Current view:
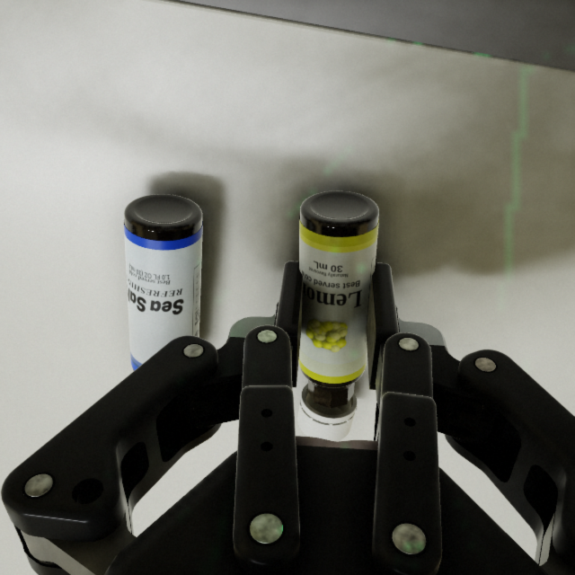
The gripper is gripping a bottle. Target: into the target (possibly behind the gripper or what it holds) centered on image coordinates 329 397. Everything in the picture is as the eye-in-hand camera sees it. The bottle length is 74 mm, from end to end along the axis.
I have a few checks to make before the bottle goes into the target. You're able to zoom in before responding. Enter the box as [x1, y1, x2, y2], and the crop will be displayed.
[220, 250, 430, 460]
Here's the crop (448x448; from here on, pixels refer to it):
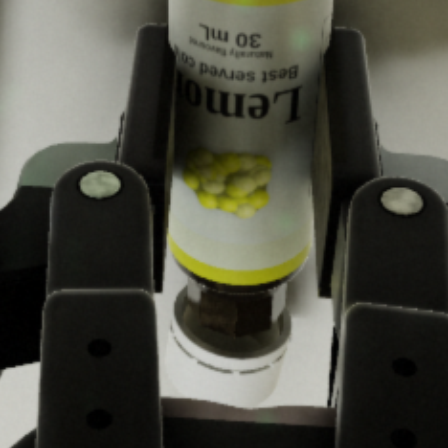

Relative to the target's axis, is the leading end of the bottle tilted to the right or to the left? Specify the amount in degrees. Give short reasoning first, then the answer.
Leading end at [235, 302]
50 mm back along its center line: [247, 55]
If it were straight, that would be at [286, 58]
The difference has a component of 38.4 px to the left
At about 6.77 px/mm, that's 38.4 / 6.77 = 5.7 mm
Its rear end leans asin(5.7 / 50) = 7° that way, so its leading end points to the right
Answer: 7° right

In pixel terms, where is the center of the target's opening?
[232, 314]

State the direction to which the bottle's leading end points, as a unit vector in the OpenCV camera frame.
[0.01, 0.83, 0.55]

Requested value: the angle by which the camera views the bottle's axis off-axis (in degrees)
47

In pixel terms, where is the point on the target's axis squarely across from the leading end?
[234, 304]

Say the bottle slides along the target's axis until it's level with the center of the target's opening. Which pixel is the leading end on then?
[233, 312]

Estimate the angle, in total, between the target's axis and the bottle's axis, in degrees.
7
